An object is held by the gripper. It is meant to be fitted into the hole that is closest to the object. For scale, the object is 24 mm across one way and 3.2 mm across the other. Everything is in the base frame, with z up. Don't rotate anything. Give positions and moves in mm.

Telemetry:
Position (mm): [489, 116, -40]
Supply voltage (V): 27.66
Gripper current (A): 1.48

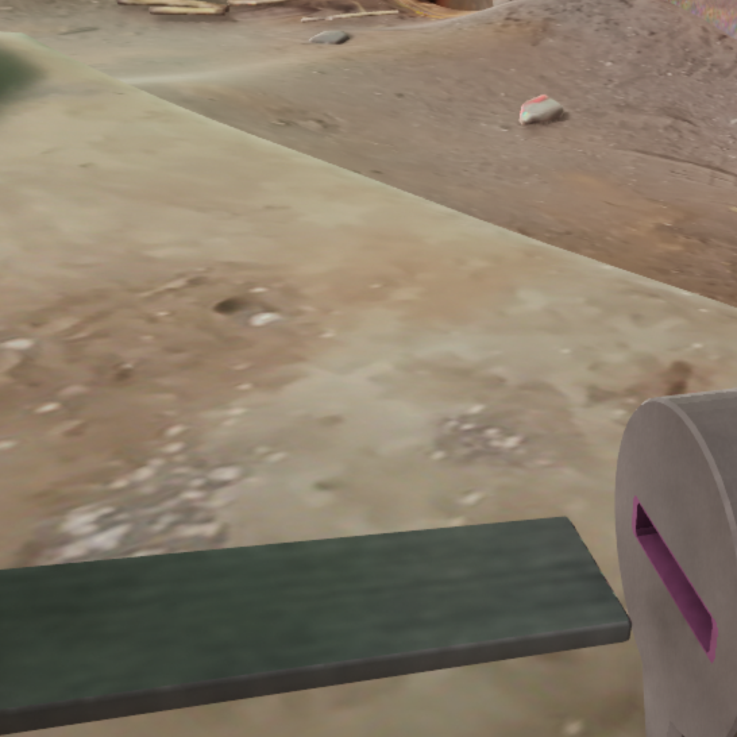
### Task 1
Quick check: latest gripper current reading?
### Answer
1.48 A
